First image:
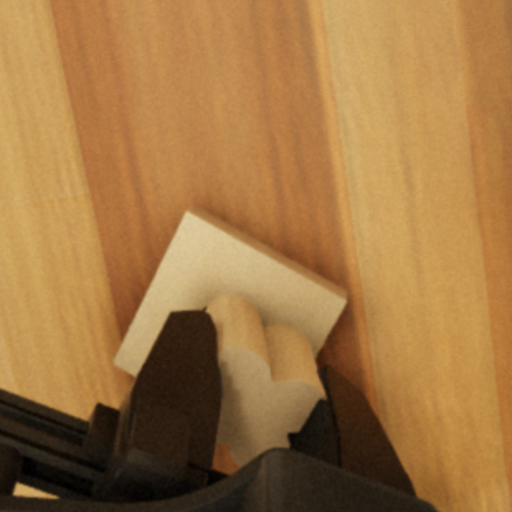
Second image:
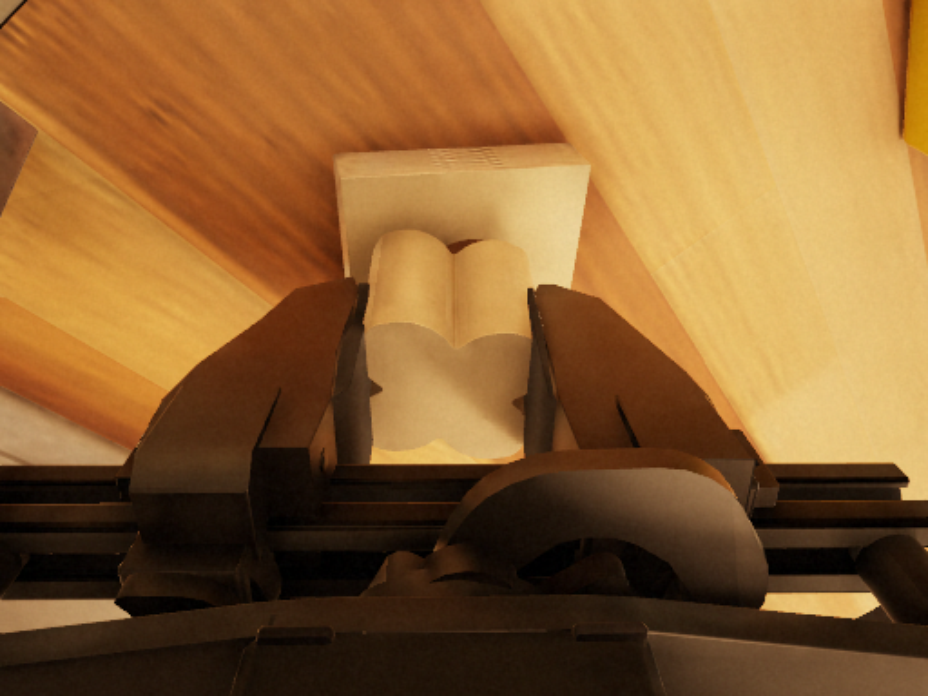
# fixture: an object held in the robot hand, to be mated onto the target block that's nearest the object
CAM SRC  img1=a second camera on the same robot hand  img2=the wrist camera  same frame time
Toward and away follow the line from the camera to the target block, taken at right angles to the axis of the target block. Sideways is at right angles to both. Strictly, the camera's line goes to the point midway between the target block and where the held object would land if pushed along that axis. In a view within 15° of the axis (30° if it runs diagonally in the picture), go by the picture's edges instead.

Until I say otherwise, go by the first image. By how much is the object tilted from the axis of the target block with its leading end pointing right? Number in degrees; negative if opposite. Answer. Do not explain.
-14

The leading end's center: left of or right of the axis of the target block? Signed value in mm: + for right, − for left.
5.3

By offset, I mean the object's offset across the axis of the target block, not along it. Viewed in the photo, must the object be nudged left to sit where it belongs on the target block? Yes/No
Yes

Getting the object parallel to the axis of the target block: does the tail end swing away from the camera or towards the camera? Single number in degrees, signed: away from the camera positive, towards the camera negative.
-4

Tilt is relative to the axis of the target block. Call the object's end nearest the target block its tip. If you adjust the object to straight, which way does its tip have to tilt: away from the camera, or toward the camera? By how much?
Away from the camera, 4 degrees

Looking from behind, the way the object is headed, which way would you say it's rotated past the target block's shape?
Clockwise.

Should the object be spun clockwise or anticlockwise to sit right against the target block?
anticlockwise

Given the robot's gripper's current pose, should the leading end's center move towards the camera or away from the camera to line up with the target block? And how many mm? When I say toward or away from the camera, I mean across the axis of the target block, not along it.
towards, 1.0 mm

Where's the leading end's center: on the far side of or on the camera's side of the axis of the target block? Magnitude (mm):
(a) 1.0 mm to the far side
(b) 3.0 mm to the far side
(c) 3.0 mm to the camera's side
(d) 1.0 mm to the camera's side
a

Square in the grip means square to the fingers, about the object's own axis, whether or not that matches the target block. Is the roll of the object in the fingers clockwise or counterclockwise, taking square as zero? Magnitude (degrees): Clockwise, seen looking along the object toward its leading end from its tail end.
clockwise, 7°
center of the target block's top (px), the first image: [225, 334]
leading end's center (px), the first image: [241, 354]
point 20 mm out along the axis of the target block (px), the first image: [212, 361]
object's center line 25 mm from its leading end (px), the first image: [249, 410]
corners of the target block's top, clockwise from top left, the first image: [185, 210], [352, 298], [263, 451], [108, 368]
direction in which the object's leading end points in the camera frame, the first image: [-0.03, -0.44, 0.90]
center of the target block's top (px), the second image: [467, 279]
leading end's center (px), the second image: [446, 296]
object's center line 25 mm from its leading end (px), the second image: [447, 390]
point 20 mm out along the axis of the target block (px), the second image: [501, 348]
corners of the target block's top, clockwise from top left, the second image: [339, 179], [594, 156], [560, 353], [357, 386]
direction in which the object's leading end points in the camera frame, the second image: [-0.03, -0.61, 0.79]
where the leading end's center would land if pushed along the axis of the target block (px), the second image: [439, 279]
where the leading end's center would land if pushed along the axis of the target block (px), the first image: [244, 348]
